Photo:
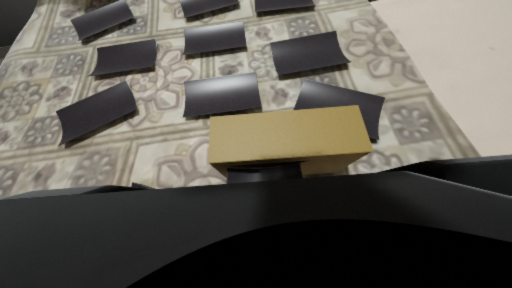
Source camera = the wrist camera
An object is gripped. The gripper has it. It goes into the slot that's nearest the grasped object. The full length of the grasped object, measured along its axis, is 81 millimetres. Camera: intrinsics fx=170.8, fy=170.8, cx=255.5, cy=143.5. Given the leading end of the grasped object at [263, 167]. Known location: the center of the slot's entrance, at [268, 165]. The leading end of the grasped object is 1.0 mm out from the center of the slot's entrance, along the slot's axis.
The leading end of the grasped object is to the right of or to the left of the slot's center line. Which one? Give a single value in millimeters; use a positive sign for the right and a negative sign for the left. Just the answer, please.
-3.7
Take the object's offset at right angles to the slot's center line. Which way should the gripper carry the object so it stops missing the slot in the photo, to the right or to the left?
It should carry it to the right.
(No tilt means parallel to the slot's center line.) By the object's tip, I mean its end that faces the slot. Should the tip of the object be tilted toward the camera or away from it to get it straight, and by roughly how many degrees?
Toward the camera, 8°
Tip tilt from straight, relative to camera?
8° away from the camera.
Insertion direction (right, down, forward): [-0.06, -0.92, 0.38]
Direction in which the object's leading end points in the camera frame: [-0.05, -0.86, 0.50]
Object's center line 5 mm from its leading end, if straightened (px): [263, 174]
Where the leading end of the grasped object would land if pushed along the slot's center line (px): [263, 165]
